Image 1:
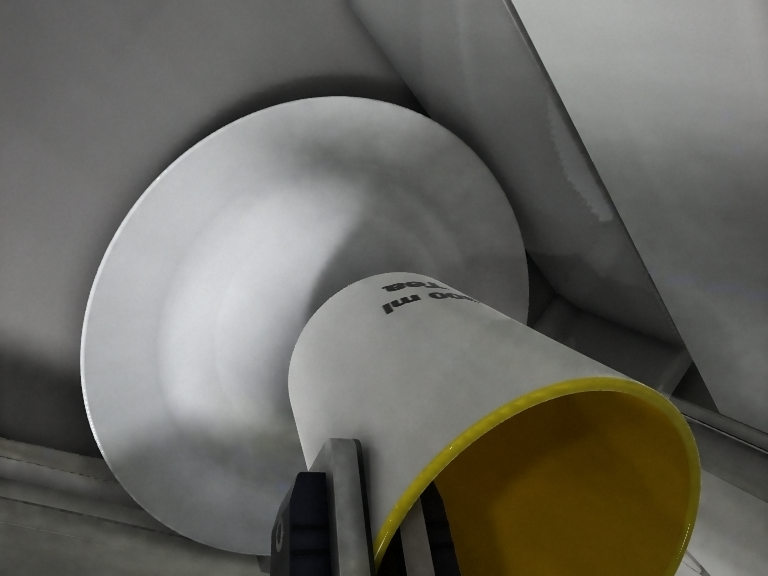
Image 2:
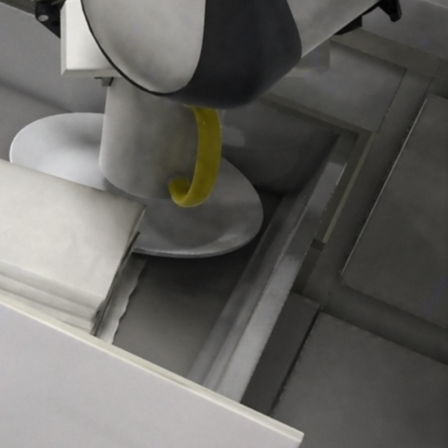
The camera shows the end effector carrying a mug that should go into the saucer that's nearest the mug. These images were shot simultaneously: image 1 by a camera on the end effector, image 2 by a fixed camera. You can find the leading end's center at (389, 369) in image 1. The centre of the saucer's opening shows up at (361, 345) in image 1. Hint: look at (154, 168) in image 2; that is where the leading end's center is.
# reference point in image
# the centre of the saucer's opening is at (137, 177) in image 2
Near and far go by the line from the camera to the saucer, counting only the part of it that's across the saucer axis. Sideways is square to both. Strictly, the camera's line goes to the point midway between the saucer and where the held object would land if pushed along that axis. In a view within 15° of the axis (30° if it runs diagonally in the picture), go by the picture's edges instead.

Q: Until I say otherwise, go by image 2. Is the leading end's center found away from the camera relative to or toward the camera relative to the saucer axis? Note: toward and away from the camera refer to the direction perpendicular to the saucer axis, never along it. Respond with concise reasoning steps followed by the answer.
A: Image 2: leading end at (154, 168), saucer at (137, 177)
Image 1: leading end at (389, 369), saucer at (361, 345)
Let g be the gap along the axis, d the offset away from image 2's camera, and s the offset to the right in image 2
s ≈ 9.3 mm
In image 2 it looks 9.6 mm out along the axis: 0.88 g + 0.48 d = 9.6
In image 1 it looks 0.6 mm across the axis (down is positive): -0.99 d - 0.16 s = 0.6
Solving: g = 12.1 mm, d = -2.1 mm
Answer: Toward

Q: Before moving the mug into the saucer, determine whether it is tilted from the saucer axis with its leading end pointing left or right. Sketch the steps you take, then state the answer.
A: Leading end at (154, 168)
50 mm back along its center line: (164, 108)
If it were straight, that would be at (174, 107)
The difference has a component of 9.4 px left
At about 1.46 px/mm, that's 9.4 / 1.46 = 6.4 mm
Its back end leans asin(6.4 / 50) = 7° that way, so its leading end points right
Answer: Right

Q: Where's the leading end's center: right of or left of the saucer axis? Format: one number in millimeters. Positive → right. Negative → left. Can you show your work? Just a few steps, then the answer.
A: Leading end at (154, 168), saucer at (137, 177)
Gap along the axis ≈ 12.0 mm
Pushed straight in, it lands at (149, 182)
Its miss has a component of 12.9 px right
Scale that way ≈ 1.38 px/mm
Offset = 12.9 / 1.38 = 9.3 mm
Answer: 9.3
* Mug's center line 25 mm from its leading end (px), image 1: (414, 399)
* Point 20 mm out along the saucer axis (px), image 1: (384, 363)
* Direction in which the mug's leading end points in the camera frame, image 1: [-0.33, -0.25, 0.91]
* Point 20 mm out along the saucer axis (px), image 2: (145, 154)
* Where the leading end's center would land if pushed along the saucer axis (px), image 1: (375, 358)

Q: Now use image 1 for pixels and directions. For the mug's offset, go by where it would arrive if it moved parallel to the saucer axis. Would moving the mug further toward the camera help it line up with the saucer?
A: Yes

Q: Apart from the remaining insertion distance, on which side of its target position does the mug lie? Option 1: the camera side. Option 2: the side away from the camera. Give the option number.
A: 2
